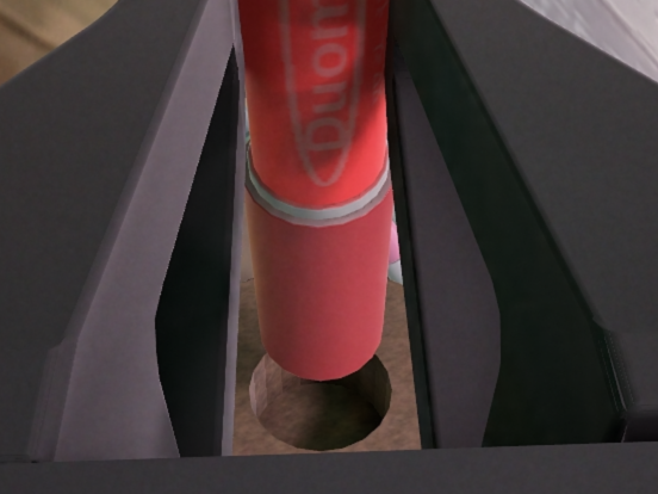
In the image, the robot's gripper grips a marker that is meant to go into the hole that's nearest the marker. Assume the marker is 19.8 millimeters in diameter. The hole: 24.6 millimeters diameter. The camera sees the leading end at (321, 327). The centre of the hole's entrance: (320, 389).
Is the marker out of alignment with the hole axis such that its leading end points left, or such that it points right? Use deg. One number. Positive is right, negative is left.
+1

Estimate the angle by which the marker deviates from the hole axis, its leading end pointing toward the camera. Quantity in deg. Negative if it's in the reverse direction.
-9

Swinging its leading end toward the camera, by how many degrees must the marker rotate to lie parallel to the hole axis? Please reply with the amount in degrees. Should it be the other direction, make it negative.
+9
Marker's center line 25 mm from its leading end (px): (319, 242)
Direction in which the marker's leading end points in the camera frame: [0.00, 0.54, 0.84]
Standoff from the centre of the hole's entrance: 17.2 mm
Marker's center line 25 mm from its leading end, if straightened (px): (321, 220)
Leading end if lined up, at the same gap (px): (320, 328)
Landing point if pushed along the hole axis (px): (320, 389)
